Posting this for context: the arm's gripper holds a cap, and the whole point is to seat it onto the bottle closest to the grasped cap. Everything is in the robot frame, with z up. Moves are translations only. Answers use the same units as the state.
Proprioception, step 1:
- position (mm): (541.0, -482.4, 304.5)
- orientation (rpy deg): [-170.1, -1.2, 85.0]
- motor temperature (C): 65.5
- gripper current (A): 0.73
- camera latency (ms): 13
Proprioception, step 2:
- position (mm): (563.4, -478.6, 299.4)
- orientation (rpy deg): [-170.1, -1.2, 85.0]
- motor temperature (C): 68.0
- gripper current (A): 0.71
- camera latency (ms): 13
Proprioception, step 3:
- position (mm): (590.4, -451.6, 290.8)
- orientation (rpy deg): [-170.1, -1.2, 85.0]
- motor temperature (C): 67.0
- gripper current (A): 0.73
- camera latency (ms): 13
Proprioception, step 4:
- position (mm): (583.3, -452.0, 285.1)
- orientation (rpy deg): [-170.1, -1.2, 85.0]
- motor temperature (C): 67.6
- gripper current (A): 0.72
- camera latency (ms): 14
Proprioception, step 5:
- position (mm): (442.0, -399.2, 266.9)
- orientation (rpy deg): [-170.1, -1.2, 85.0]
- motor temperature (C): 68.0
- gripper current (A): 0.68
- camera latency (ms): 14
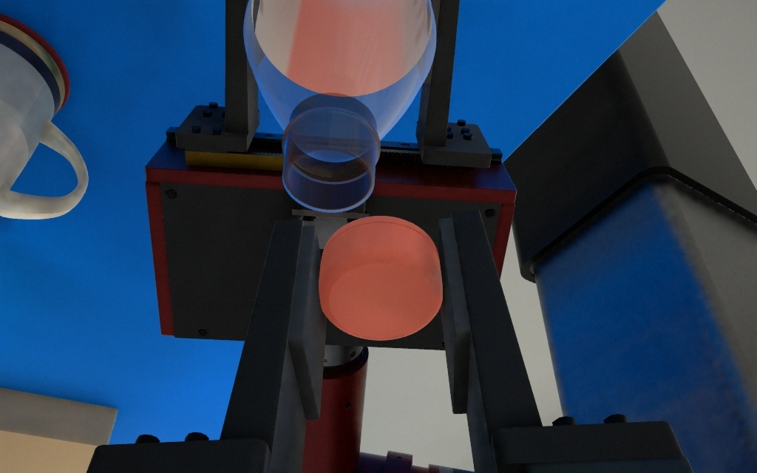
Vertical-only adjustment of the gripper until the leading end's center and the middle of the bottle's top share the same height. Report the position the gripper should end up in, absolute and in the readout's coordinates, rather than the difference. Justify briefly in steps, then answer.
Now at (442.0, -399.2, 266.9)
Move by (0.0, 0.0, -24.4)
x: 442.0 + 0.0 = 442.0
y: -399.2 + 0.0 = -399.2
z: 266.9 - 24.4 = 242.5
So: (442.0, -399.2, 242.5)
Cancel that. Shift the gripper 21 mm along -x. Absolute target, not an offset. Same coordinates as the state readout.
(421.0, -399.2, 266.9)
